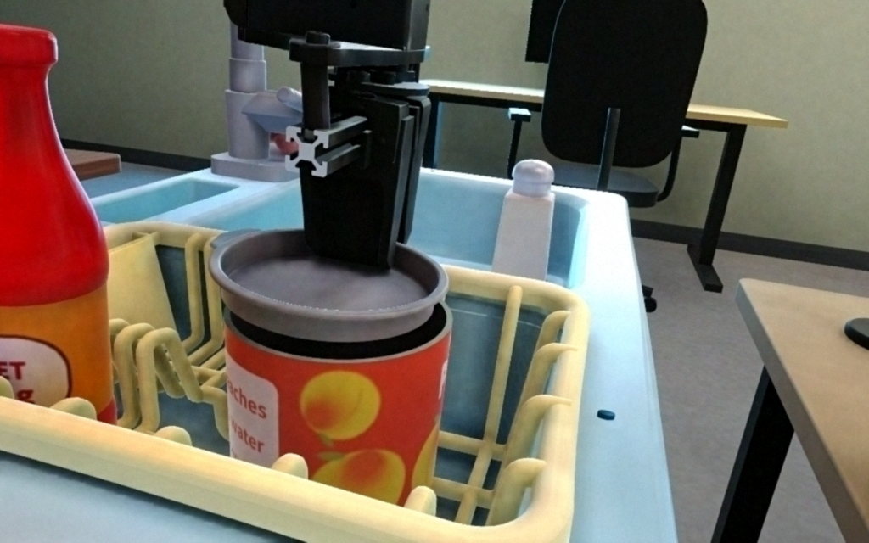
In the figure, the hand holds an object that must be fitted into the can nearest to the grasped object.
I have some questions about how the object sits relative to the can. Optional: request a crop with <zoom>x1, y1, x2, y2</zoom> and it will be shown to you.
<zoom>110, 90, 510, 490</zoom>
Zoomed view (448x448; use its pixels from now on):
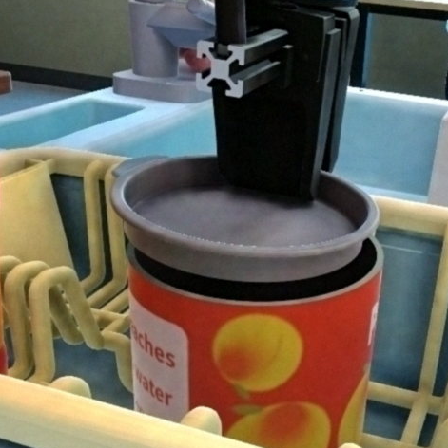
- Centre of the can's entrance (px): (259, 245)
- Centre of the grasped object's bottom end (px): (247, 226)
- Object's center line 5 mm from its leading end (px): (248, 208)
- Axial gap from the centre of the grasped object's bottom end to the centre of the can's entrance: 4.2 mm
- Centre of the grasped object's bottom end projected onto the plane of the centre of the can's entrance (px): (246, 242)
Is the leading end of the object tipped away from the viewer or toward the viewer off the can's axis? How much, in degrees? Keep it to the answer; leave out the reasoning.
1 degree away
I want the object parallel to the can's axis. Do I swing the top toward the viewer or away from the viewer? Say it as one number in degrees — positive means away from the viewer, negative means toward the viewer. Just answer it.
+1
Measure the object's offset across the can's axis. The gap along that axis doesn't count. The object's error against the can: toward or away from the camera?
Away
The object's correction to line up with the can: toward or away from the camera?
Toward
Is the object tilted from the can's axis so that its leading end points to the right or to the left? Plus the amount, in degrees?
3 degrees left
